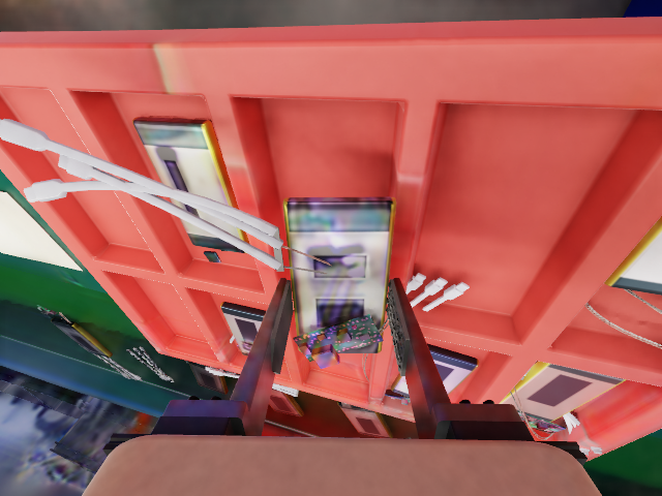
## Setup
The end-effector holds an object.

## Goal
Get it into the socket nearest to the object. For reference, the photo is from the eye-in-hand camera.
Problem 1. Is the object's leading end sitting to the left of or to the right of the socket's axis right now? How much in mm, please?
21.4 mm right
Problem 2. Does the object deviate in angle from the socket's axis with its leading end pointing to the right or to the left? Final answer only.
Left
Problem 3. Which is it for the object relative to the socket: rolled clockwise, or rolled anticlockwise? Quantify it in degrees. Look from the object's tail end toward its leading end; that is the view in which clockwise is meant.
0.2° anticlockwise
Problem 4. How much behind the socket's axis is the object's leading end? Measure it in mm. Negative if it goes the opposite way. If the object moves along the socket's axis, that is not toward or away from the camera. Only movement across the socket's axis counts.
+7.9
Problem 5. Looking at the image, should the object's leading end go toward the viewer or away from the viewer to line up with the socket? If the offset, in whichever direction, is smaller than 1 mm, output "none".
Toward
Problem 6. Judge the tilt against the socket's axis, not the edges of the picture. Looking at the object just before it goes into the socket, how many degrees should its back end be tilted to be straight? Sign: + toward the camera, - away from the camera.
-15.6°
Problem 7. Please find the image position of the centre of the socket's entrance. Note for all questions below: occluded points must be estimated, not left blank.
(322, 232)
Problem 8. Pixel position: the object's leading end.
(339, 280)
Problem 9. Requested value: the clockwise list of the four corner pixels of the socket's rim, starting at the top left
(229, 94), (407, 101), (381, 318), (280, 297)
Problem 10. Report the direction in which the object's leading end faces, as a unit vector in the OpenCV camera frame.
[0.03, -0.52, 0.85]
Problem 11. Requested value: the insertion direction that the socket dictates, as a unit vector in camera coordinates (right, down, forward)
[0.27, -0.66, 0.70]
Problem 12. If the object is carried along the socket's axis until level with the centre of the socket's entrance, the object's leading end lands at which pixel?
(349, 251)
